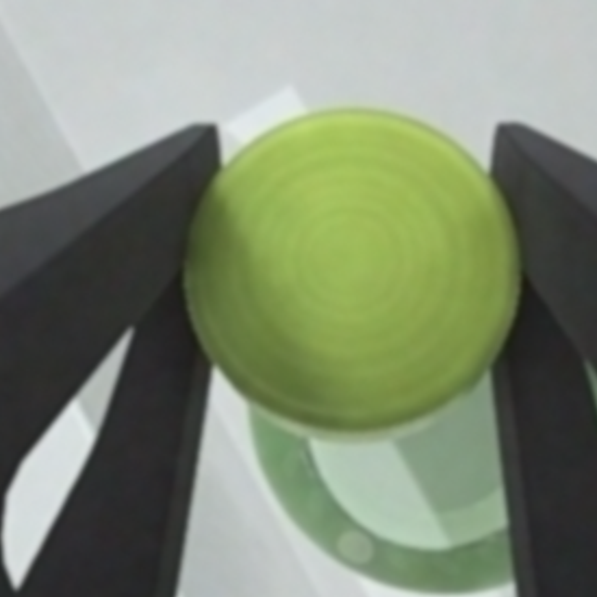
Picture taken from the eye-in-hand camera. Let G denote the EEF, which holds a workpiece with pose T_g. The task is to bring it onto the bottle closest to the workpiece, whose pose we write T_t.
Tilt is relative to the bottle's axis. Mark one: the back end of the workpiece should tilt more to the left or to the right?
left
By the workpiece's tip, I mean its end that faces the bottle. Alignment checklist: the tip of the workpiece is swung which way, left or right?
left
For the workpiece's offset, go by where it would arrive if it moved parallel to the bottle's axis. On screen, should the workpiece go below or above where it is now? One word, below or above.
below
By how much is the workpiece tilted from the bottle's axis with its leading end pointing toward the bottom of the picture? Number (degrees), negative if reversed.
11
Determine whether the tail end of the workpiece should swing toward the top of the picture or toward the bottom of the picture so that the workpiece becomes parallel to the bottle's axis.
down
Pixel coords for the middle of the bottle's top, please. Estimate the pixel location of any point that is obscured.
(425, 435)
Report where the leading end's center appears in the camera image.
(351, 289)
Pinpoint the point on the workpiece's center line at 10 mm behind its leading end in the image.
(348, 264)
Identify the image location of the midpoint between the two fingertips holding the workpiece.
(354, 175)
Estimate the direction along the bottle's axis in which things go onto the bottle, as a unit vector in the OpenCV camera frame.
[0.21, 0.04, 0.98]
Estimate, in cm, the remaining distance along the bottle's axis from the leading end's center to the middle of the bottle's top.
Unclear from nearly end-on: probably 0.90 to 2.10 cm. A look from the side would help.
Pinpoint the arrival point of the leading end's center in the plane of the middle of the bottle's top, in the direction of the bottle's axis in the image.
(366, 293)
